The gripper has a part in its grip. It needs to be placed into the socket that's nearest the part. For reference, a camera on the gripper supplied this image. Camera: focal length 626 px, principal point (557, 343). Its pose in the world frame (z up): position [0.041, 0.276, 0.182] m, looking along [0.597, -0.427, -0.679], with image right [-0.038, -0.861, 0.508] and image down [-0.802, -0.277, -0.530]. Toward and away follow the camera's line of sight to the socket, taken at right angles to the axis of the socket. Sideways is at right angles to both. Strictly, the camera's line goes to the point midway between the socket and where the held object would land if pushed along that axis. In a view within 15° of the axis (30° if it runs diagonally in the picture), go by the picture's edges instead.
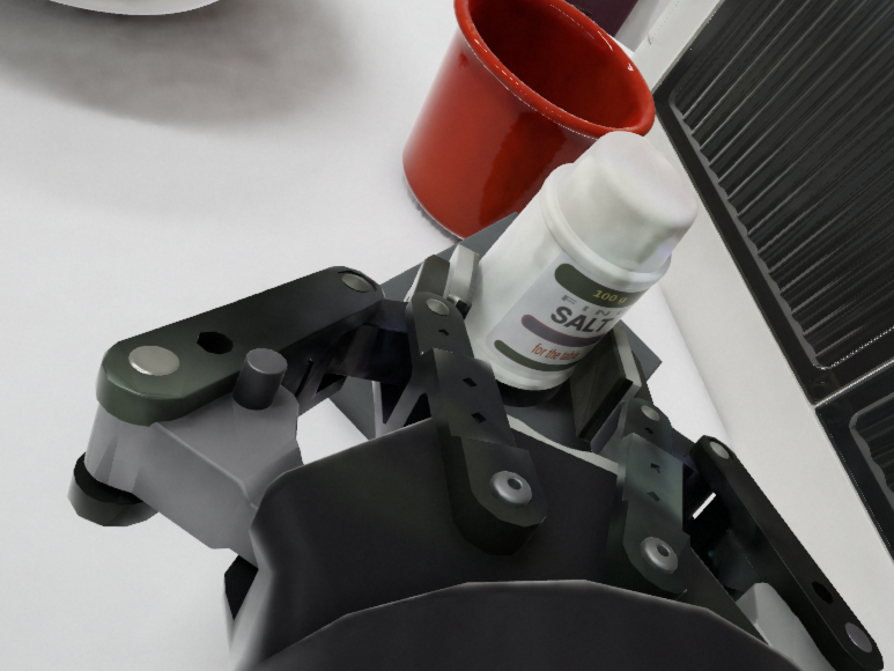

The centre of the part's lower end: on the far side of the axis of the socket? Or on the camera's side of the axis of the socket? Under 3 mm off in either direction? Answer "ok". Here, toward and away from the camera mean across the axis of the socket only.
ok

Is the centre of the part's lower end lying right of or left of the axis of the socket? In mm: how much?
Left, 1 mm

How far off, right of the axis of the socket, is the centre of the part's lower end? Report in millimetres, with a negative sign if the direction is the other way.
-1

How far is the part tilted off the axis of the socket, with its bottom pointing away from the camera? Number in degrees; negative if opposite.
0

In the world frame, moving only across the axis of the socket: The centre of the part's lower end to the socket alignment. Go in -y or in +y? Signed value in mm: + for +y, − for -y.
0

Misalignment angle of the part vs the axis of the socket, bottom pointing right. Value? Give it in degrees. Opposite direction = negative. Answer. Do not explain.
0

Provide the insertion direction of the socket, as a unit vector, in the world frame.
[0.00, 0.00, -1.00]

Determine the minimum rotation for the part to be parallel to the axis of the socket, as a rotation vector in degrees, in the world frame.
[0, 1, 0]
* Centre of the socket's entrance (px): (505, 342)
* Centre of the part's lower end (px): (515, 327)
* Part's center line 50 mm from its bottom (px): (608, 220)
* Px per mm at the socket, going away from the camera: 2.3
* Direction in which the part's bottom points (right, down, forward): [-0.51, 0.52, 0.68]
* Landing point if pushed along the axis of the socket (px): (503, 341)
